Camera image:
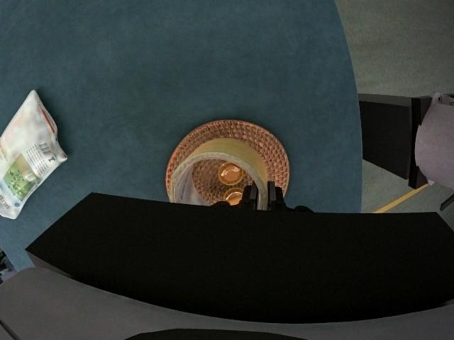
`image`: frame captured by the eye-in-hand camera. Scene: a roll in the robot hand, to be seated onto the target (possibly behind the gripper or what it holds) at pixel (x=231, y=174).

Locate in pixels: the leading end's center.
(226, 178)

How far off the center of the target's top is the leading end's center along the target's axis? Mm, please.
Hard to tell at this size: roughly 0 to 24 mm. A closer look would settle it.

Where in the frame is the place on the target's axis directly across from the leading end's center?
(233, 180)

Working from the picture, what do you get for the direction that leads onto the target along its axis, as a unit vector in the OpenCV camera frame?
[-0.12, -0.32, 0.94]

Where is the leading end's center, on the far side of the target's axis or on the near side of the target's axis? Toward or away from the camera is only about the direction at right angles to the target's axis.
Near side

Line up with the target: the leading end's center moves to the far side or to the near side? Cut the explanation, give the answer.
Far side

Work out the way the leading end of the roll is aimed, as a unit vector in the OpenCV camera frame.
[0.16, -0.35, 0.92]

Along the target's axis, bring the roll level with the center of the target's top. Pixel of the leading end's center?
(224, 172)
